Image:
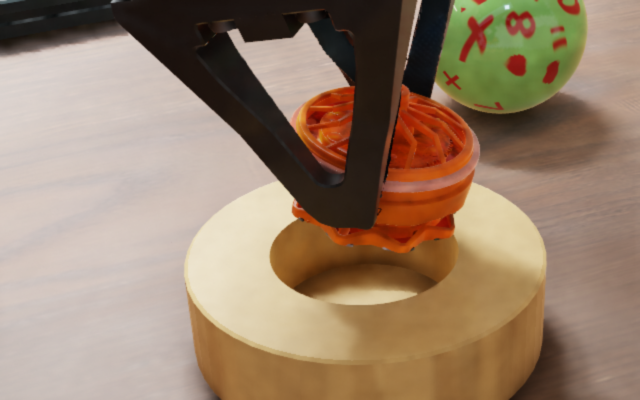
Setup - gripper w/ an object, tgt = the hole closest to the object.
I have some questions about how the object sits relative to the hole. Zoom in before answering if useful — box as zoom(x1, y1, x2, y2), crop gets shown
zoom(190, 20, 570, 400)
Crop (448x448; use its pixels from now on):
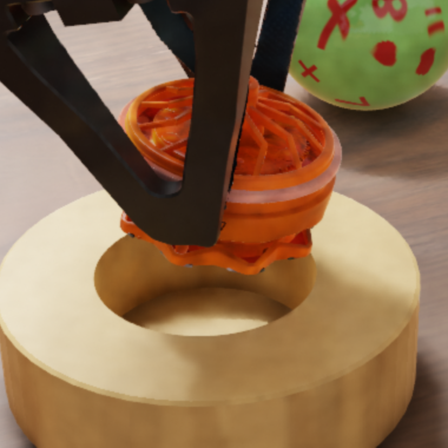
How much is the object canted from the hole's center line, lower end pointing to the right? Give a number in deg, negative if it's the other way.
-9.8
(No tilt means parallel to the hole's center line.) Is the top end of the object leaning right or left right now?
Right
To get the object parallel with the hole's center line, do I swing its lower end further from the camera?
No
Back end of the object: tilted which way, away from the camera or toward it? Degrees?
Toward the camera, 2.5°
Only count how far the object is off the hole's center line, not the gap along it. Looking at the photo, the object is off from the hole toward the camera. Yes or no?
No
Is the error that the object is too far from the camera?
Yes
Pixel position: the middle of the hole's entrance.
(204, 271)
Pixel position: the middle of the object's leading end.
(216, 214)
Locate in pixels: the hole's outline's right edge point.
(316, 266)
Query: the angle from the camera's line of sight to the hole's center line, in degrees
57.2°
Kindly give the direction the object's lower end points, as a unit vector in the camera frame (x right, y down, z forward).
[-0.11, 0.83, 0.54]
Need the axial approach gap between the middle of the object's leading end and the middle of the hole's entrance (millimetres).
14.7 mm
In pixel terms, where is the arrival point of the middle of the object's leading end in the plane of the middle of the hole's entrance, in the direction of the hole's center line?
(218, 266)
